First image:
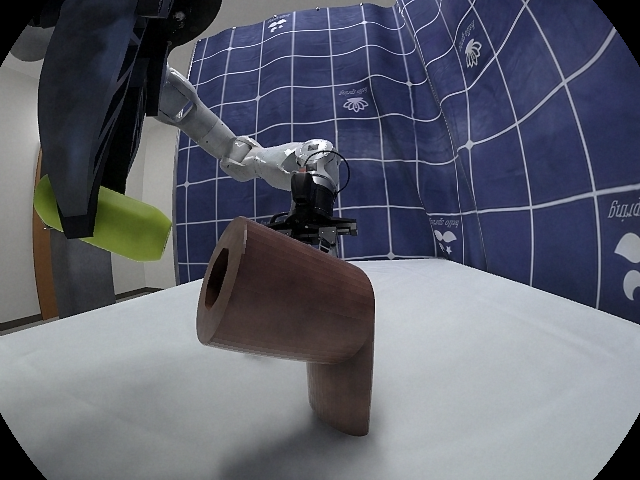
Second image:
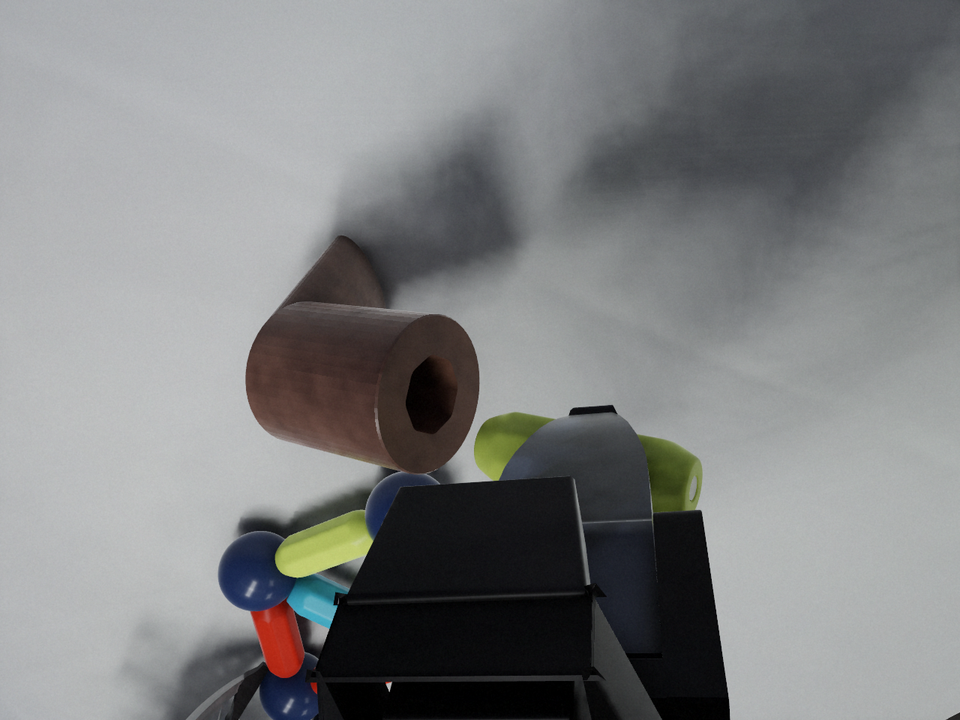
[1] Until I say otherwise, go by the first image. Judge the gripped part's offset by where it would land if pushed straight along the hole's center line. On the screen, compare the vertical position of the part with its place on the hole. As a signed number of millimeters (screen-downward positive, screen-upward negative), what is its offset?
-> -6 mm
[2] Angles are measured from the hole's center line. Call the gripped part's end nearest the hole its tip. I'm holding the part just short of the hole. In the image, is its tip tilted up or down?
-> Up
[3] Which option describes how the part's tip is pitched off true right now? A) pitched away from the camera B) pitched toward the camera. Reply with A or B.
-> B
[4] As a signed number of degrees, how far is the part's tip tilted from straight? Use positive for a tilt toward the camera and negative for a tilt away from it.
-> +2.8°
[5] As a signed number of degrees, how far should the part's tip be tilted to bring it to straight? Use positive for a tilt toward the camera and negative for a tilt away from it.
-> -2.8°
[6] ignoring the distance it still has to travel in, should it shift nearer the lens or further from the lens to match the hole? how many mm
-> nearer the lens, 8 mm
